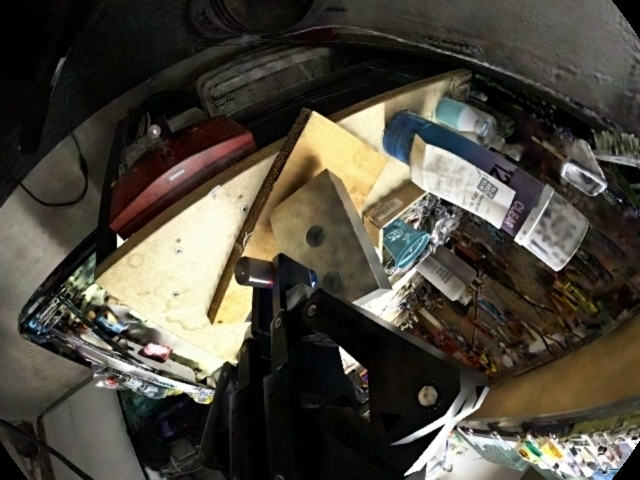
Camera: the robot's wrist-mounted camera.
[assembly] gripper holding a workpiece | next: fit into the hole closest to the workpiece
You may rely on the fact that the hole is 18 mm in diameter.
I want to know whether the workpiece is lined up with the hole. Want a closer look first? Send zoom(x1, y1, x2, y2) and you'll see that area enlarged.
zoom(250, 200, 410, 360)
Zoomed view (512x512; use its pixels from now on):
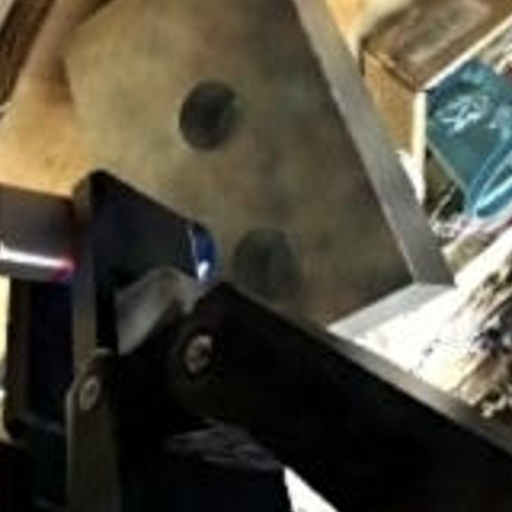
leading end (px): (188, 257)
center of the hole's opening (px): (264, 266)
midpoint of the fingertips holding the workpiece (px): (98, 235)
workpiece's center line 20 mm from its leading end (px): (112, 246)
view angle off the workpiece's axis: 41 deg
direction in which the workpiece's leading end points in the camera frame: [0.61, 0.20, 0.76]
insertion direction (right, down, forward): [0.56, 0.20, 0.80]
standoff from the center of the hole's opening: 35.4 mm
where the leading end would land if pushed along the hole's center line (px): (283, 268)
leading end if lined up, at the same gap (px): (167, 254)
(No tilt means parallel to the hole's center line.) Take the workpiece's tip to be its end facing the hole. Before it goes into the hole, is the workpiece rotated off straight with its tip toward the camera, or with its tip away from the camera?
It's rotated with its tip toward the camera.
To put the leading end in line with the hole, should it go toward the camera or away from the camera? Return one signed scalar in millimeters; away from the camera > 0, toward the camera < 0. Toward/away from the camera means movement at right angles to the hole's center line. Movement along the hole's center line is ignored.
5.0
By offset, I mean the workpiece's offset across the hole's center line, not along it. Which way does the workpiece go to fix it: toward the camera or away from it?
Away from the camera, 5.0 mm.
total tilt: 4 deg
